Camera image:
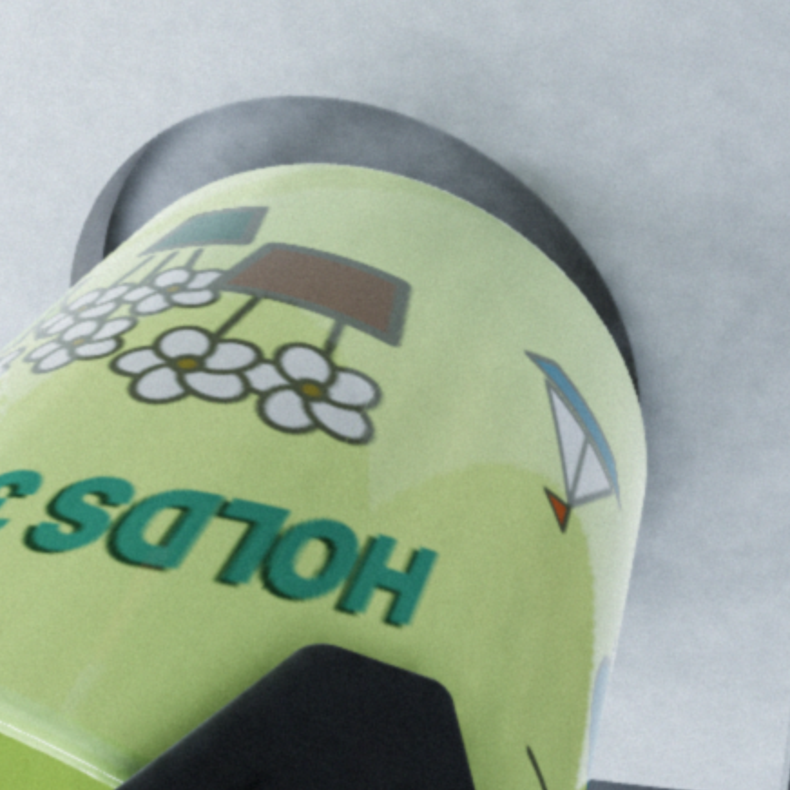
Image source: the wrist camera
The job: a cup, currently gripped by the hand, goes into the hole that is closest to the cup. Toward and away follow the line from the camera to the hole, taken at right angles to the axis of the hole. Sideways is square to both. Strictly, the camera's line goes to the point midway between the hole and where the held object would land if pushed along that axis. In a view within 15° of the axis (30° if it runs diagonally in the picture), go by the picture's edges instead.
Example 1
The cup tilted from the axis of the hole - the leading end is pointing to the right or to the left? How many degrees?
1 degree left
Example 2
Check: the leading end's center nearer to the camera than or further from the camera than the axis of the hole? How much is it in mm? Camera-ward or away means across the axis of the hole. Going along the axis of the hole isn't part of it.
1 mm further
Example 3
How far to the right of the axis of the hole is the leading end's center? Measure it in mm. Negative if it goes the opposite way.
6
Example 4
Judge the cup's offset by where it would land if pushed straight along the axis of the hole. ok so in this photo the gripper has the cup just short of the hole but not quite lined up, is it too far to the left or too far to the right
too far to the right
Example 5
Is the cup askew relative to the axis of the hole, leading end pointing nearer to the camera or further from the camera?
further
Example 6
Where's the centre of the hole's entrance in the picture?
[333, 388]
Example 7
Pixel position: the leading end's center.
[352, 437]
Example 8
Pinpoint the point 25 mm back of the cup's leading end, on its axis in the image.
[293, 541]
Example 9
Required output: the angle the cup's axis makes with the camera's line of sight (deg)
37
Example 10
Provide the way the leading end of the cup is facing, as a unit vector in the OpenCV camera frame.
[0.29, -0.52, 0.80]
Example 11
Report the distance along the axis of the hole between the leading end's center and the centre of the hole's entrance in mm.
6 mm
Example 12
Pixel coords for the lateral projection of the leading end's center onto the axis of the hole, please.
[318, 410]
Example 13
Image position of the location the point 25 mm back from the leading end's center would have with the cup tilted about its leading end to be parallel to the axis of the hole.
[287, 546]
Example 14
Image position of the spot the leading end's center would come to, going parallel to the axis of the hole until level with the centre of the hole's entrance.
[366, 414]
